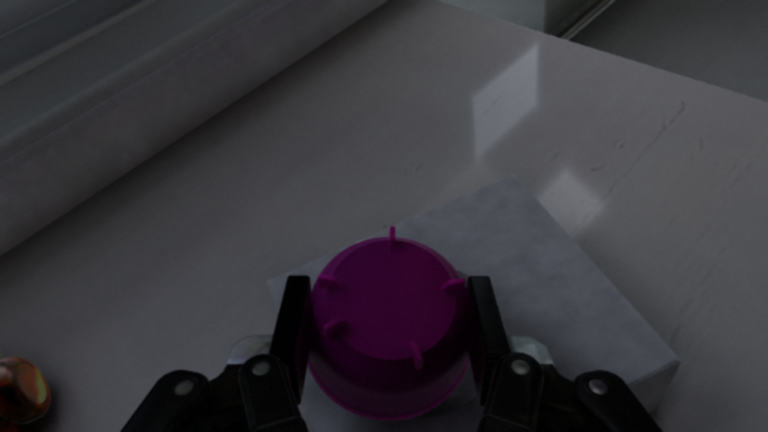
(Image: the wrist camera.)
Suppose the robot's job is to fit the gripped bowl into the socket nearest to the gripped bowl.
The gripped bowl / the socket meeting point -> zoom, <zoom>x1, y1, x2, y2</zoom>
<zoom>250, 92, 590, 432</zoom>
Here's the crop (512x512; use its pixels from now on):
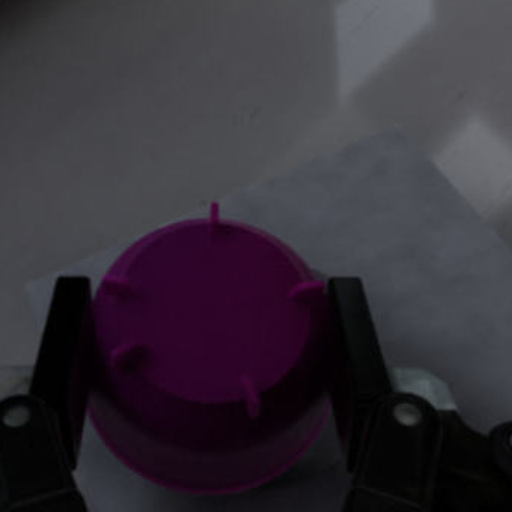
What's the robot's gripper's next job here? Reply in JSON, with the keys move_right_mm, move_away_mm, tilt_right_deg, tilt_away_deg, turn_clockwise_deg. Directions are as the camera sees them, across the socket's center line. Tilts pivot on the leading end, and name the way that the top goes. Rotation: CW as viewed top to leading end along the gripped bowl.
{"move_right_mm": 10.9, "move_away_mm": 3.9, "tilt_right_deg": -9, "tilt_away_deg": 12, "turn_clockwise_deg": 0}
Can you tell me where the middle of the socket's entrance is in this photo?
x=254, y=363
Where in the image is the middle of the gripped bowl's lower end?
x=207, y=362
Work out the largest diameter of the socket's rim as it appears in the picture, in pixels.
256
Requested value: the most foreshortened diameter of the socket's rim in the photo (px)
227
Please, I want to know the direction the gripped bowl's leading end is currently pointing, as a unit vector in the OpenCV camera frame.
[-0.03, 0.54, 0.84]
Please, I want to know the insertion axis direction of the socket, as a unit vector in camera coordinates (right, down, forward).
[0.18, 0.65, 0.74]
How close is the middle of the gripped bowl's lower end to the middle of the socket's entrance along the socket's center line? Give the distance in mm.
14 mm
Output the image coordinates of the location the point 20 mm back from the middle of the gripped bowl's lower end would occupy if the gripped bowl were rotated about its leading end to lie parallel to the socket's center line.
x=191, y=317
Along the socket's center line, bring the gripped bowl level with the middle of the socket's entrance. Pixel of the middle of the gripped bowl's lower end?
x=217, y=390
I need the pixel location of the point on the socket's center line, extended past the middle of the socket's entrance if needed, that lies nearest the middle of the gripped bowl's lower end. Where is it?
x=247, y=335
